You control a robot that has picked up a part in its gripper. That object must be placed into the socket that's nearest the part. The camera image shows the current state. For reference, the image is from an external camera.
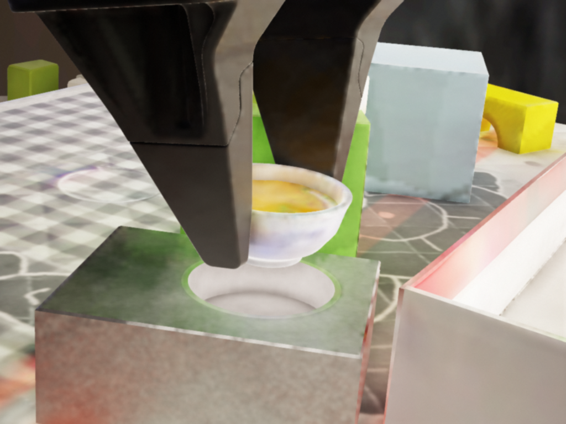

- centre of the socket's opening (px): (261, 283)
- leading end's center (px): (266, 253)
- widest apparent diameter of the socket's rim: 147 px
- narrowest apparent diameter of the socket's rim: 60 px
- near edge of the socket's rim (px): (259, 315)
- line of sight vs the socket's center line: 66.2 degrees
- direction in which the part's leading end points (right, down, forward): [-0.09, 0.94, 0.34]
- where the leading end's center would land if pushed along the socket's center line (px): (265, 273)
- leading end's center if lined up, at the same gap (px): (263, 263)
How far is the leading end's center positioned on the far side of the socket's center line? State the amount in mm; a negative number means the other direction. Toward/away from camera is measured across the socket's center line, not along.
+6.5
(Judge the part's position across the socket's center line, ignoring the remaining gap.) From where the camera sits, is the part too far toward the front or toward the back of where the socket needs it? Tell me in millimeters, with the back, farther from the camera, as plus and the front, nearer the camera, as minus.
+6.5 mm
